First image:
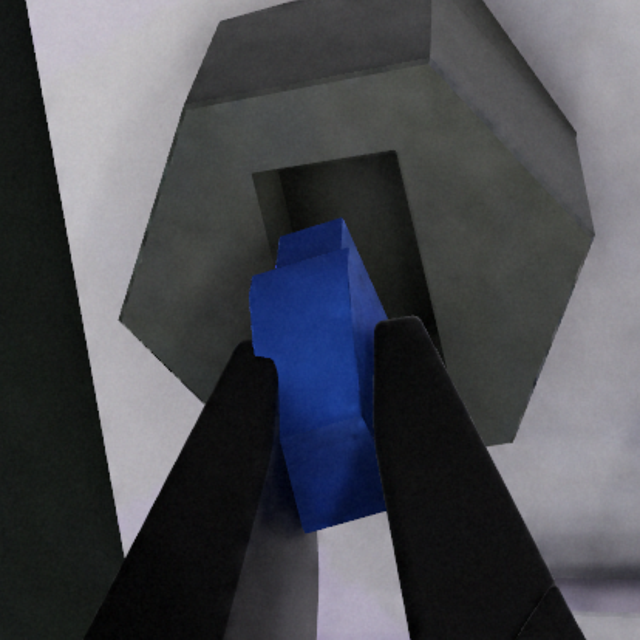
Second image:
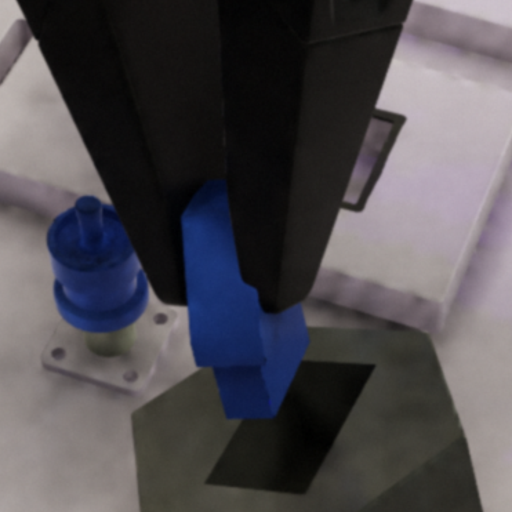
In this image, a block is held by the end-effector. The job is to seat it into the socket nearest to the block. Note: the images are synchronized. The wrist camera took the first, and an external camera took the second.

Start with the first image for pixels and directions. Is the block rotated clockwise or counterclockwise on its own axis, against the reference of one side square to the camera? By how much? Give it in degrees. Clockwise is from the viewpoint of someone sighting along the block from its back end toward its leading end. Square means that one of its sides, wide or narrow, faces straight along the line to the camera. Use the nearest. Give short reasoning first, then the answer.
Across its leading end, its midline runs from (315, 315) to (377, 295)
Square to the camera, that would run from (313, 302) to (380, 307)
So it's rolled about 25° counterclockwise
Final answer: Counterclockwise, 25°
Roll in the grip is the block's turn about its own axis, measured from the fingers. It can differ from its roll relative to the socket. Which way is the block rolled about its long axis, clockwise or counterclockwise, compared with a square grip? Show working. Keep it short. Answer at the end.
Across its leading end, its midline runs from (315, 315) to (377, 295)
Square in the fingers, that would run from (313, 310) to (379, 299)
So it's rolled about 10° counterclockwise
Final answer: Counterclockwise
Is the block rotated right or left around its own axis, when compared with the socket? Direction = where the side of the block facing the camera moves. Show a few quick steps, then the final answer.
Across its leading end, its midline runs from (315, 315) to (377, 295)
Matched to the socket, that would run from (313, 310) to (379, 299)
So it's rolled about 9° left
Final answer: Left
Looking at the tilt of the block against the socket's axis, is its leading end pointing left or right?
Left
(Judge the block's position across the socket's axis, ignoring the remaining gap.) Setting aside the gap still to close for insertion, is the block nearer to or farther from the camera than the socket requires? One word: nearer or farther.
nearer
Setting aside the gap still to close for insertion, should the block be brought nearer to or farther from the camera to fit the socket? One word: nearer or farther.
farther
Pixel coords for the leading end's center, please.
(346, 305)
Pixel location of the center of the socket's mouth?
(352, 280)
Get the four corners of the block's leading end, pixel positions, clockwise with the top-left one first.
(279, 236), (342, 215), (411, 371), (350, 390)
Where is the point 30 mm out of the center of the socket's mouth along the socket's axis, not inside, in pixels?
(334, 431)
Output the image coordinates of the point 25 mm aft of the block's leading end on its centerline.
(334, 464)
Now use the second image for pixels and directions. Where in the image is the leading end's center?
(269, 379)
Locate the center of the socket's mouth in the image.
(291, 423)
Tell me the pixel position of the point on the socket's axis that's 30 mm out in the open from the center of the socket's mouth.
(232, 236)
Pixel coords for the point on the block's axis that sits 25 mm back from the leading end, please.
(227, 207)
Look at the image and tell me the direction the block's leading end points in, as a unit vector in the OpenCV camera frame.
[0.14, 0.80, 0.58]
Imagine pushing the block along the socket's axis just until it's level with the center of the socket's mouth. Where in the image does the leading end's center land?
(285, 430)
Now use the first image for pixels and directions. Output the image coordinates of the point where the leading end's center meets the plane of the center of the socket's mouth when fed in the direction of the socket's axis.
(351, 266)
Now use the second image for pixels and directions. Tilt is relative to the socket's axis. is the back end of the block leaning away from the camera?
yes
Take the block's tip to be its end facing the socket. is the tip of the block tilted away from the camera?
no
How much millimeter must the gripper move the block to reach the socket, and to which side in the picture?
1.0 mm to the right
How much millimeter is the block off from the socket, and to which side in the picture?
1.0 mm to the left
